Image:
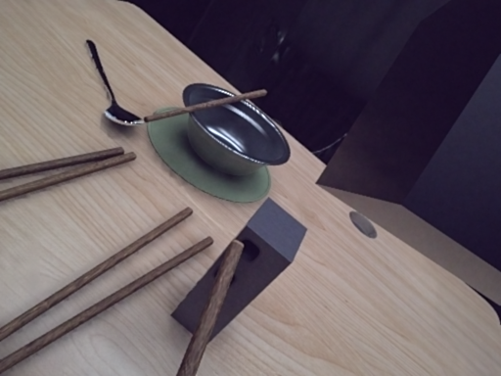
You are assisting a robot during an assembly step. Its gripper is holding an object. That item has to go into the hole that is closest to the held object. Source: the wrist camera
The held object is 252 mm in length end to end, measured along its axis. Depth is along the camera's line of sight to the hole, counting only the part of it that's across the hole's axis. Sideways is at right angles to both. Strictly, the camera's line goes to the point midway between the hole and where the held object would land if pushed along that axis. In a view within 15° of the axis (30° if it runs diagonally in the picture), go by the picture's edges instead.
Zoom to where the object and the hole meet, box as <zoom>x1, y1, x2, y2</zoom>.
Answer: <zoom>180, 190, 280, 290</zoom>
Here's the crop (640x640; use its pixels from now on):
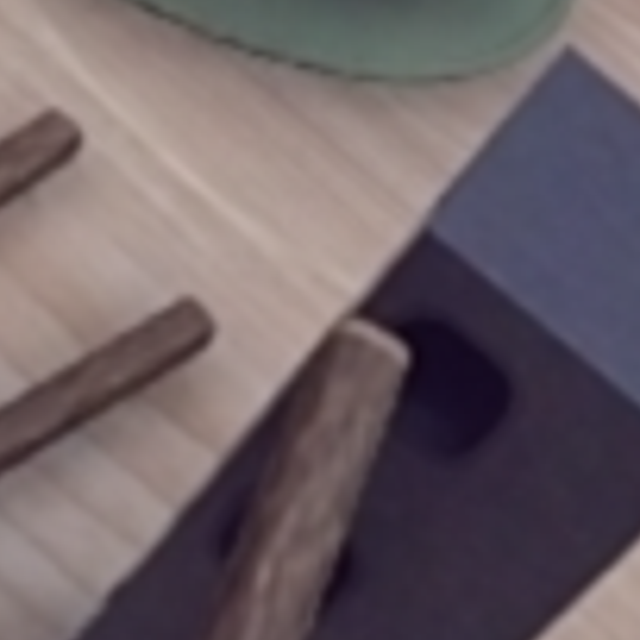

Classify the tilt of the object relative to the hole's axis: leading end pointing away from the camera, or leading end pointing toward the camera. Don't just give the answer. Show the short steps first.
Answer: Leading end at (363, 351)
20 mm back along its center line: (292, 530)
If it were straight, that would be at (262, 483)
The difference has a component of 25.5 px away from the camera
At about 9.75 px/mm, that's 25.5 / 9.75 = 2.6 mm
Its rear end leans asin(2.6 / 20) = 7° that way, so its leading end points toward the camera
Final answer: Toward

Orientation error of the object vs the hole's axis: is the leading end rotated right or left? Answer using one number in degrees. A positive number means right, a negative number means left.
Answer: -11

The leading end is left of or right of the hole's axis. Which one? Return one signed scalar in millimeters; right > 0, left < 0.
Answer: -6.9

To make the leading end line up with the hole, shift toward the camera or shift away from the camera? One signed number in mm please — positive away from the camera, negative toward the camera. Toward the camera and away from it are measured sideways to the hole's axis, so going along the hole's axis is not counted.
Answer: 3.0

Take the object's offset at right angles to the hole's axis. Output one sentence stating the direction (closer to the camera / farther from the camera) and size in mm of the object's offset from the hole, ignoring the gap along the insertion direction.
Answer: The object is 3.0 mm closer to the camera.

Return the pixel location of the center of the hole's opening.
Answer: (437, 387)

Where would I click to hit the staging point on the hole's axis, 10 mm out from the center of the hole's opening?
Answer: (394, 450)

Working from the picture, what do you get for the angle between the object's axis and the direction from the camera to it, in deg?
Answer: 47°

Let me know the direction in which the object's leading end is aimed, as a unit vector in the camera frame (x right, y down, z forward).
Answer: [0.24, -0.57, 0.79]

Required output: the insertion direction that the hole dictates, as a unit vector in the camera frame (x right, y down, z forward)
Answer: [0.35, -0.37, 0.86]

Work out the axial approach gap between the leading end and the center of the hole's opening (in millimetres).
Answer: 5.8 mm

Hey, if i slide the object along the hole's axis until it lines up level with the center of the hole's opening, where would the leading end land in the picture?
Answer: (389, 316)

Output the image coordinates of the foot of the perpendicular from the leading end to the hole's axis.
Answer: (412, 423)

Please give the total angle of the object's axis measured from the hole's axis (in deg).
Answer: 14°

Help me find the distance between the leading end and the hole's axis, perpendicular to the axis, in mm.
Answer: 7.6 mm
